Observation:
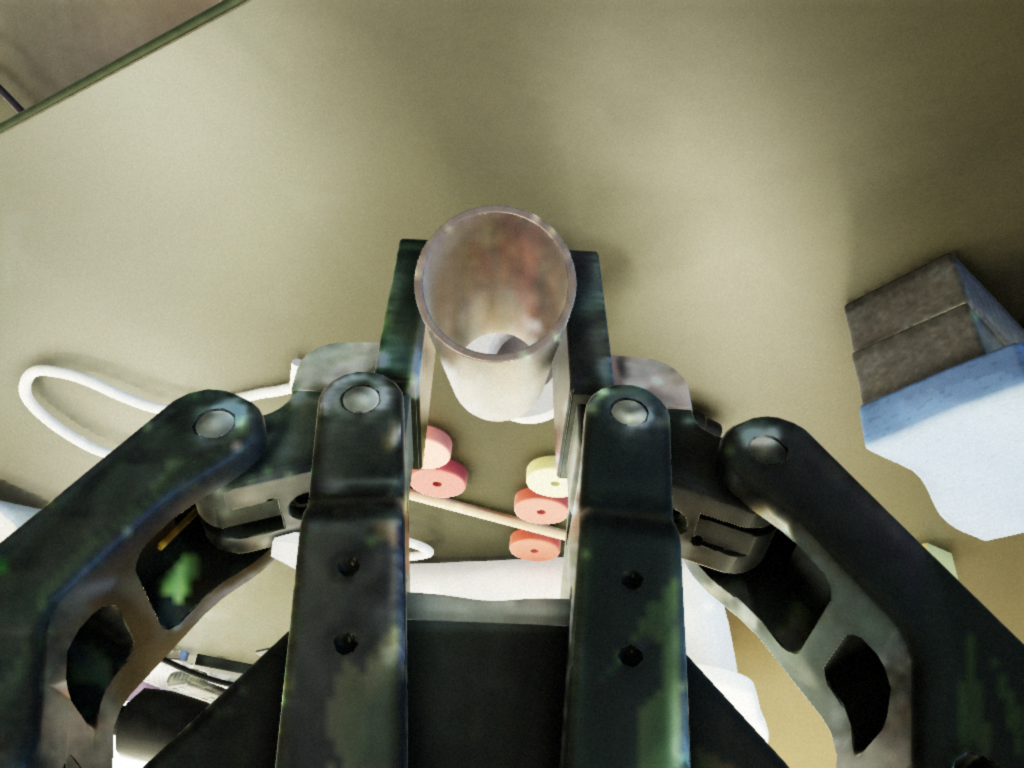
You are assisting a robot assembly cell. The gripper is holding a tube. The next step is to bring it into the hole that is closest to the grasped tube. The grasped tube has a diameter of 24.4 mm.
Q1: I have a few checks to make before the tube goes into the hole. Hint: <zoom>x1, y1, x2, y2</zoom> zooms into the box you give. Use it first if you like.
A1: <zoom>360, 240, 650, 530</zoom>
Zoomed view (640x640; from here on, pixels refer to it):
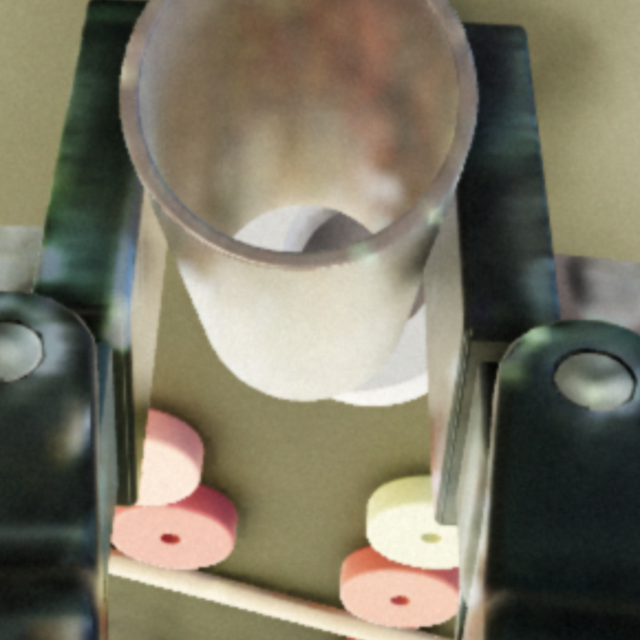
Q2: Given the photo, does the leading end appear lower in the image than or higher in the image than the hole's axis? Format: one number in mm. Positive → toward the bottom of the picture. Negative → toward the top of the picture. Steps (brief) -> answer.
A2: Leading end at (304,296), hole at (359,260)
Gap along the axis ≈ 103.6 mm
Pushed straight in, it lands at (363,362)
Its miss has a component of 102.1 px toward the bottom of the picture
Scale that way ≈ 5.71 px/mm
Offset = 102.1 / 5.71 = 17.9 mm
So: +17.9
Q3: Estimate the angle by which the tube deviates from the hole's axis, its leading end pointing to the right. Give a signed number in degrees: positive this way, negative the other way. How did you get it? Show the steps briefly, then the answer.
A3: Leading end at (304,296)
50 mm back along its center line: (302,209)
If it were straight, that would be at (250,235)
The difference has a component of 51.8 px to the right
At about 11.14 px/mm, that's 51.8 / 11.14 = 4.6 mm
Its rear end leans asin(4.6 / 50) = 5° that way, so its leading end points to the left
So: -5
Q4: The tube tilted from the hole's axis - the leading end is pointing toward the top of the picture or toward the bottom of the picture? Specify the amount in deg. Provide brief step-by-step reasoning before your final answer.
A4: Leading end at (304,296)
50 mm back along its center line: (302,209)
If it were straight, that would be at (250,235)
The difference has a component of 25.5 px toward the top of the picture
At about 11.09 px/mm, that's 25.5 / 11.09 = 2.3 mm
Its rear end leans asin(2.3 / 50) = 3° that way, so its leading end points toward the bottom of the picture
So: 3° down
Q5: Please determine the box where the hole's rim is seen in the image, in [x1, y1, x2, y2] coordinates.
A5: [281, 182, 437, 338]
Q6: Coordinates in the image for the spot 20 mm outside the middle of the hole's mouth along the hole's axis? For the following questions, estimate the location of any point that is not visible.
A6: (351,244)
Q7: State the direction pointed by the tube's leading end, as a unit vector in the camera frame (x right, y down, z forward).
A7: [-0.01, 0.14, 0.99]
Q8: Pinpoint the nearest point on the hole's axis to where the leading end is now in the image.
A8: (299,146)
